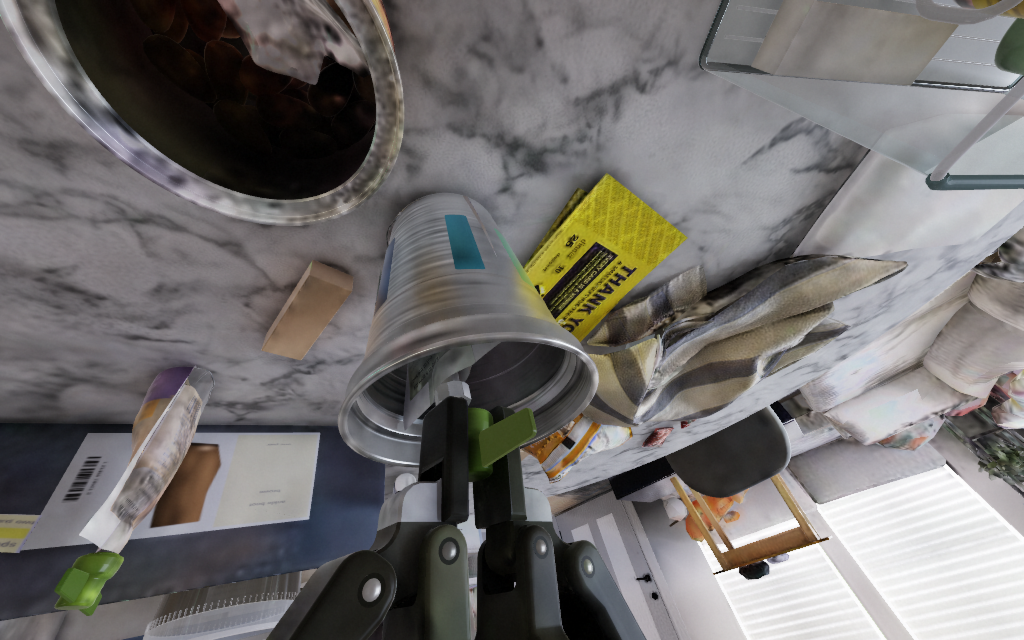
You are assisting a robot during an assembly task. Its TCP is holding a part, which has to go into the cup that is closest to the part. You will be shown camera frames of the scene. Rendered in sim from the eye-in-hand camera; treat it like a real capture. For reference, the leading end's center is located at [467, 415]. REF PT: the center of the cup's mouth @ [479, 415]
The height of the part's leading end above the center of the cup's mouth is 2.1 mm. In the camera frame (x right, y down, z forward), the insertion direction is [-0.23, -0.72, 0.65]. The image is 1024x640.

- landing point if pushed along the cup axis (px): [467, 410]
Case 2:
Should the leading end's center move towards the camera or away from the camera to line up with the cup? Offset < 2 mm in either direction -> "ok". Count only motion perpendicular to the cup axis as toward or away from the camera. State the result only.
away
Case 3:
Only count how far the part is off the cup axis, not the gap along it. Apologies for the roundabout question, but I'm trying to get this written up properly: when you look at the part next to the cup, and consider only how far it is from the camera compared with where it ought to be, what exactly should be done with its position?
Move it farther from the camera
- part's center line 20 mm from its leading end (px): [473, 470]
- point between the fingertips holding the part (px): [470, 412]
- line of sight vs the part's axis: 65°
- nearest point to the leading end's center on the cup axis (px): [480, 420]
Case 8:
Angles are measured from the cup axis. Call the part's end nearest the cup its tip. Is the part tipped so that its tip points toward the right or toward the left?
Its tip points toward the right.
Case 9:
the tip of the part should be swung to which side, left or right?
left
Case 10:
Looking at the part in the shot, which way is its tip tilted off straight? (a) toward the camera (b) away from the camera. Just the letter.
a
